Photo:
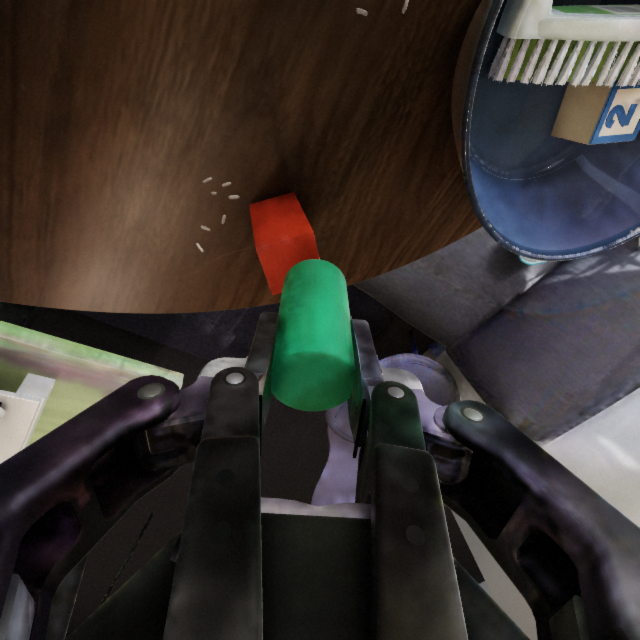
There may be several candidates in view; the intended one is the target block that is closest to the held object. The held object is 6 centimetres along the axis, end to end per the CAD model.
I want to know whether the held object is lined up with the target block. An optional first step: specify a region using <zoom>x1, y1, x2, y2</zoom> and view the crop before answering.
<zoom>160, 190, 430, 460</zoom>
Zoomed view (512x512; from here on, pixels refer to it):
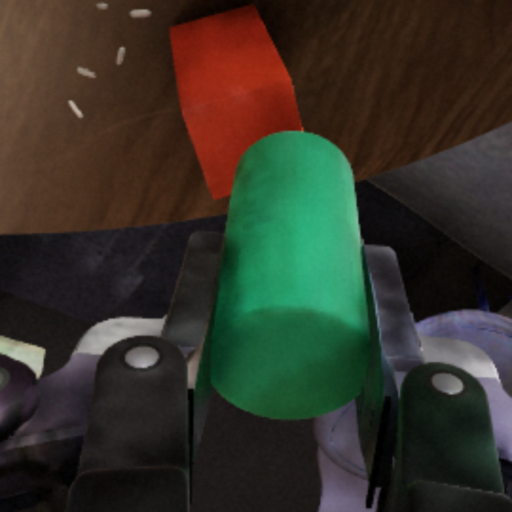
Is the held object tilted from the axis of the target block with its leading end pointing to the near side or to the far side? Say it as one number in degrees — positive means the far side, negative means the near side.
4
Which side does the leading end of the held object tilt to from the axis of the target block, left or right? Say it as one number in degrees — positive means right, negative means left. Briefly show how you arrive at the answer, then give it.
Leading end at (293, 182)
50 mm back along its center line: (290, 324)
If it were straight, that would be at (347, 323)
The difference has a component of 54.5 px left
At about 5.47 px/mm, that's 54.5 / 5.47 = 10.0 mm
Its tail end leans asin(10.0 / 50) = 12° that way, so its leading end points right
Answer: 12
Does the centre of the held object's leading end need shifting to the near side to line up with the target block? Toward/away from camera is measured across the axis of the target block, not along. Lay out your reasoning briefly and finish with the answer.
Leading end at (293, 182), target block at (250, 142)
Gap along the axis ≈ 18.6 mm
Pushed straight on, it lands at (280, 146)
Its miss has a component of 13.4 px to the far side
Scale that way ≈ 3.34 px/mm
Offset = 13.4 / 3.34 = 4.0 mm
Answer: Yes
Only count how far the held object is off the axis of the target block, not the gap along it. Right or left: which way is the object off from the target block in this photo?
It's off to the right.
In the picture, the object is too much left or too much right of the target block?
Too much right
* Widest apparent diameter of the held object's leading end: 119 px
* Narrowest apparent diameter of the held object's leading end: 101 px
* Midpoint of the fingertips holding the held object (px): (290, 282)
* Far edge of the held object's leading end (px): (308, 229)
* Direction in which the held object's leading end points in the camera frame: [0.00, -0.60, 0.80]
